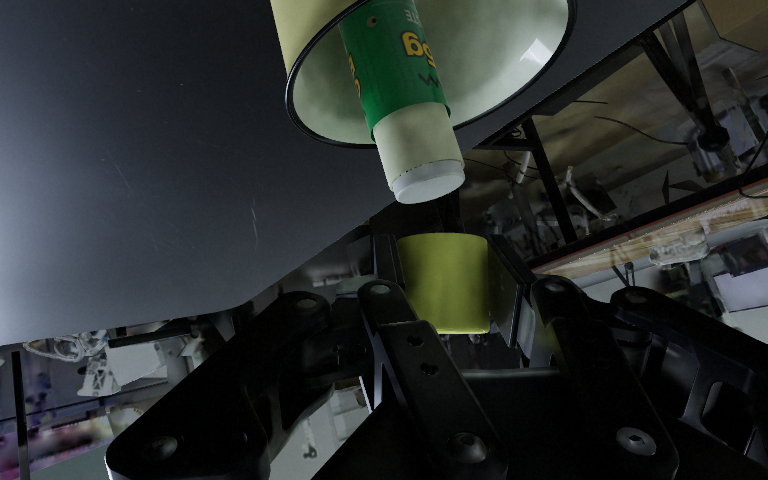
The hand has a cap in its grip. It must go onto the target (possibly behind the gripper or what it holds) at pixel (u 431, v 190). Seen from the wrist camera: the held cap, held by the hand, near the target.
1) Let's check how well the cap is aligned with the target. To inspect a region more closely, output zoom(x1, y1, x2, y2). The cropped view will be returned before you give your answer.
zoom(320, 110, 580, 370)
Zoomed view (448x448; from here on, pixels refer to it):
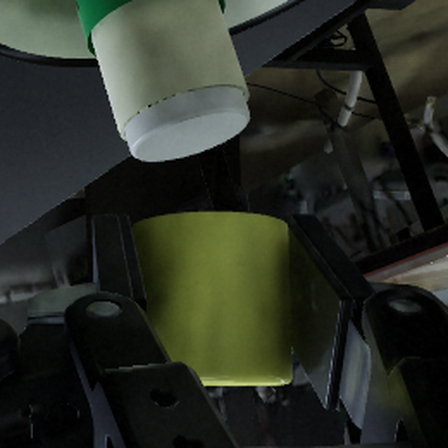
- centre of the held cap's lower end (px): [208, 228]
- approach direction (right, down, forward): [-0.26, -0.94, 0.23]
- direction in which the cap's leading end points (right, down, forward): [0.01, -0.98, 0.21]
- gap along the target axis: 19 mm
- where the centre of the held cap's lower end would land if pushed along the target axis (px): [181, 140]
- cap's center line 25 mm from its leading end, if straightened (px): [247, 353]

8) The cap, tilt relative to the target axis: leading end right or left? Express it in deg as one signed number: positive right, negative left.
+16

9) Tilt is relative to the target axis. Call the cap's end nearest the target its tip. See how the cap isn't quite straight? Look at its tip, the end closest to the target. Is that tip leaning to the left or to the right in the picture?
Right
